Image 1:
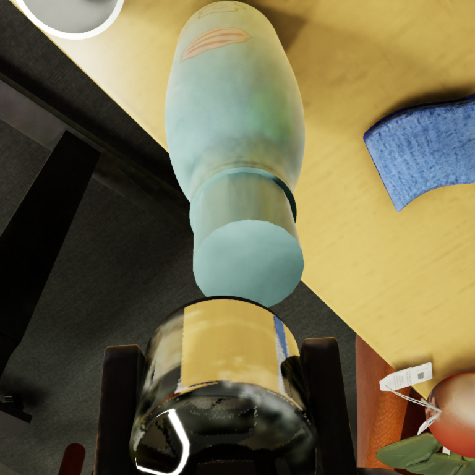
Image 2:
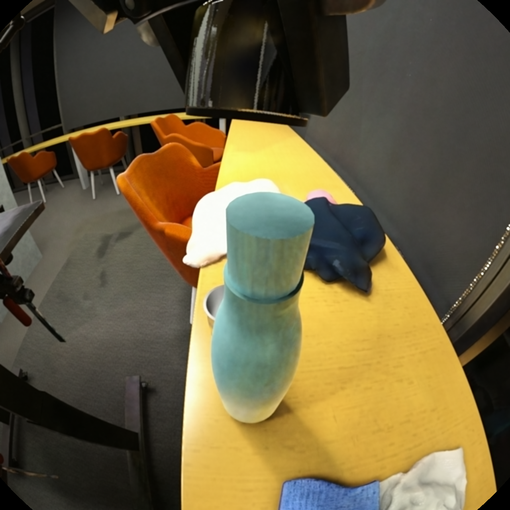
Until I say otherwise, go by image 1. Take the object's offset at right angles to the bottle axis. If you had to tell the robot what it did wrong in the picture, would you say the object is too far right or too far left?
I'd say it's too far left.

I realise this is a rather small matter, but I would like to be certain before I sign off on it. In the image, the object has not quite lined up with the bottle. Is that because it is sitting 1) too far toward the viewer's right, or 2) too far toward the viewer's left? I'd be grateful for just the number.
2

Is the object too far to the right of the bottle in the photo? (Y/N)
N

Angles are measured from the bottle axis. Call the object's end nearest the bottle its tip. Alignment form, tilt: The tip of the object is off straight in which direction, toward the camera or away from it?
The tip is off straight by 6° away from the camera.

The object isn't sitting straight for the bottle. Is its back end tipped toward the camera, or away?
Toward

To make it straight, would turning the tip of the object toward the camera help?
Yes

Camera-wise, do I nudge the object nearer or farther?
nearer

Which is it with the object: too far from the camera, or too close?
Too far from the camera, 4 mm.

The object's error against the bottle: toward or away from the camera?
Away
